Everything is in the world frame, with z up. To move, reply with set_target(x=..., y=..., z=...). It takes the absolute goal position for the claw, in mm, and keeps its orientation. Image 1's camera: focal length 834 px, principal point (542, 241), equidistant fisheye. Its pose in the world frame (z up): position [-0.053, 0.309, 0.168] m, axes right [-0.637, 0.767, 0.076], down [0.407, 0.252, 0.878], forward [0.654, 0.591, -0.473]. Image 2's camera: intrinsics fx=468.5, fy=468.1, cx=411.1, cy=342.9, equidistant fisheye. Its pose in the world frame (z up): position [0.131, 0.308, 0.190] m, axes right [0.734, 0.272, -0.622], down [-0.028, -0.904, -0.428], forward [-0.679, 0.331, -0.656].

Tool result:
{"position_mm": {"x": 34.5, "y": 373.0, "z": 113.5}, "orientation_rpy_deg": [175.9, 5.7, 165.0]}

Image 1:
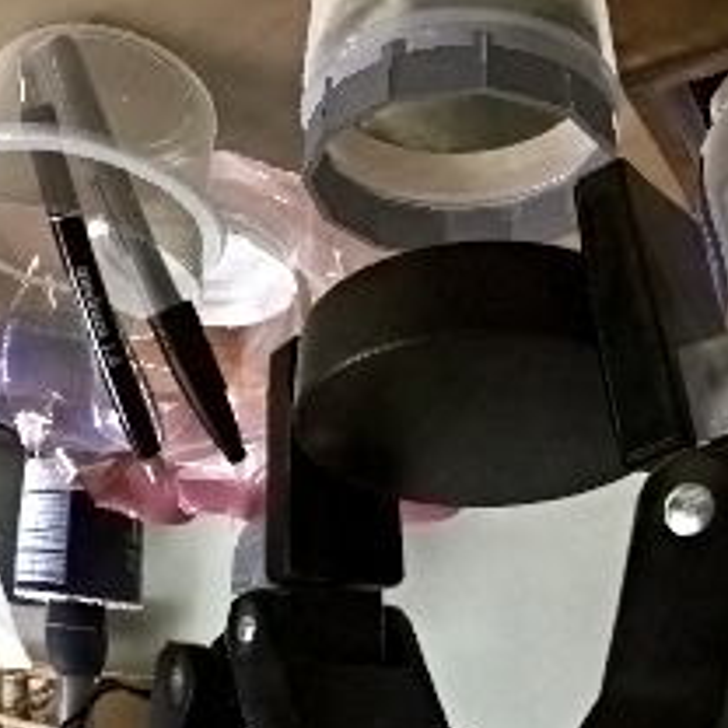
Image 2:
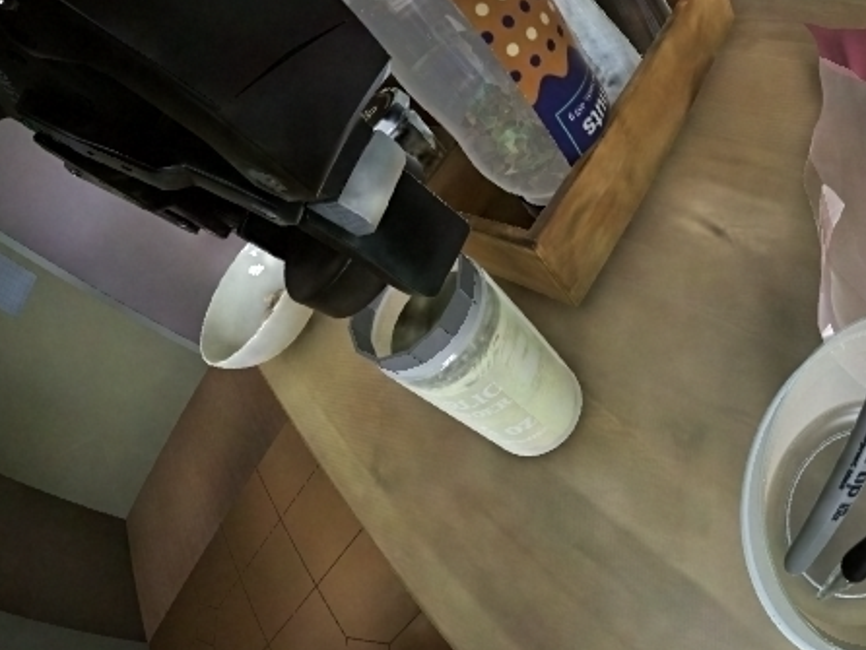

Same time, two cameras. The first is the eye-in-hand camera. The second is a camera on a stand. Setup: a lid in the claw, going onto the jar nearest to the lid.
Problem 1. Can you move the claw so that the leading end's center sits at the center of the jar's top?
set_target(x=30.1, y=366.8, z=90.5)
